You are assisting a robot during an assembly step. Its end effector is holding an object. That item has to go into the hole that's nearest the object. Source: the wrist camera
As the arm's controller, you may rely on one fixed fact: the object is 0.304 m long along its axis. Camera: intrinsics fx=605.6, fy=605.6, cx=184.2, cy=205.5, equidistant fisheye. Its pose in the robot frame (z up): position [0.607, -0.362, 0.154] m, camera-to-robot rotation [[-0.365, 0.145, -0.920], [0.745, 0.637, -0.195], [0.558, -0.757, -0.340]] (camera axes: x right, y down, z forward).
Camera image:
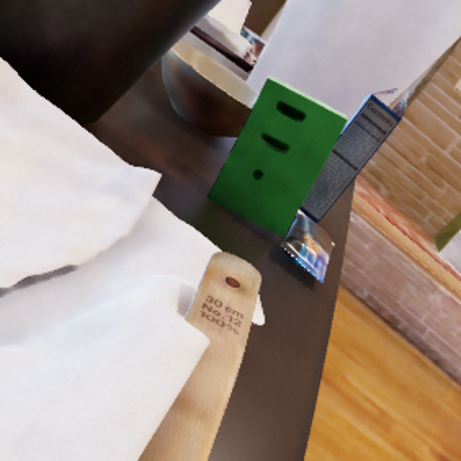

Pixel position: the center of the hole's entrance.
(274, 144)
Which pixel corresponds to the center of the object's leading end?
(236, 264)
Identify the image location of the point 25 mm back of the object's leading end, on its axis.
(226, 295)
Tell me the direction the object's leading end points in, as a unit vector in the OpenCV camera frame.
[0.22, -0.38, 0.90]
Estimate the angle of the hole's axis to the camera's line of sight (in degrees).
10.8
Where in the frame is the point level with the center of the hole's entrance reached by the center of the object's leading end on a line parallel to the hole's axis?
(272, 150)
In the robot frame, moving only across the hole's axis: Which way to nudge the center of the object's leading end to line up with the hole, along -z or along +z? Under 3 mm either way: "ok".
+z
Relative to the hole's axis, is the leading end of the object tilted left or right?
right
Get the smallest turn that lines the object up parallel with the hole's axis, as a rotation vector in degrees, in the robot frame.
[1, -6, -2]
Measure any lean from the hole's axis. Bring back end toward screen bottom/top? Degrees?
Toward screen top, 6.4°
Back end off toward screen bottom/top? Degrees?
Toward screen bottom, 6.4°
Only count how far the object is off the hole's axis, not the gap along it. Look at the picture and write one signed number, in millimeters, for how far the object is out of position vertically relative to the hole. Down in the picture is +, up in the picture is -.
+5.2 mm
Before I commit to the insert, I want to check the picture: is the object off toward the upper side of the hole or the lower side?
It's off toward the lower side in the picture.
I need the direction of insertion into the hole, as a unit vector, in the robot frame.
[-0.98, -0.21, 0.00]
